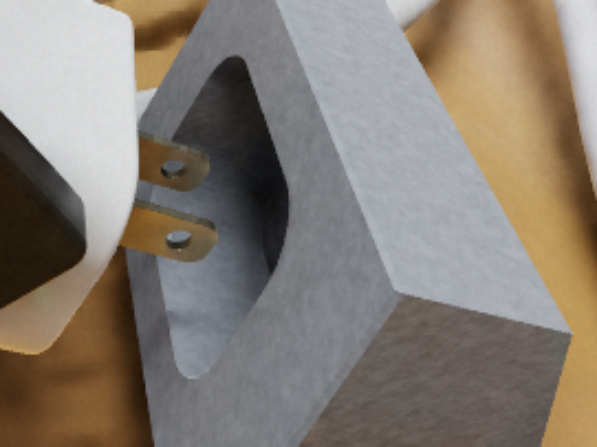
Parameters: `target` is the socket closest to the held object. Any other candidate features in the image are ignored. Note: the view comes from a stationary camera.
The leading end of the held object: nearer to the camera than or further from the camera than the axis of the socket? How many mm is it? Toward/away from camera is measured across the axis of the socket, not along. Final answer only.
0 mm

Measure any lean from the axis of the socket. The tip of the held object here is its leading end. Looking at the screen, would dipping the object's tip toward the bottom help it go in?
No

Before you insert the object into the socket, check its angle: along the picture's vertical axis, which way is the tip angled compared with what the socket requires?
Down

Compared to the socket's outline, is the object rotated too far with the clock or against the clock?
with

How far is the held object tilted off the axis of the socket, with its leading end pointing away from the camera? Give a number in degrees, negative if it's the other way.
-1

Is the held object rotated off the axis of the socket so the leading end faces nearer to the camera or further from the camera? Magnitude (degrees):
nearer, 1°

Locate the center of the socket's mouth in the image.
x=212, y=204

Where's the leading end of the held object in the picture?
x=207, y=209

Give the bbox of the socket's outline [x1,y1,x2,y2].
[150, 55, 288, 378]

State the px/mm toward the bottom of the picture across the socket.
8.1

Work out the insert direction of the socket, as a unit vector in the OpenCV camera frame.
[0.75, 0.33, 0.57]

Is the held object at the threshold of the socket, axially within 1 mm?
yes

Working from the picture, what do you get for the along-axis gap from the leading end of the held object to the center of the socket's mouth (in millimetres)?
0 mm

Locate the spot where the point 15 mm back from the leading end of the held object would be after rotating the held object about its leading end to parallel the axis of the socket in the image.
x=92, y=179

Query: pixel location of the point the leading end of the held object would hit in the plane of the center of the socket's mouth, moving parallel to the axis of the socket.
x=211, y=210

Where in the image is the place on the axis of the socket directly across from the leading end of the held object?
x=209, y=204
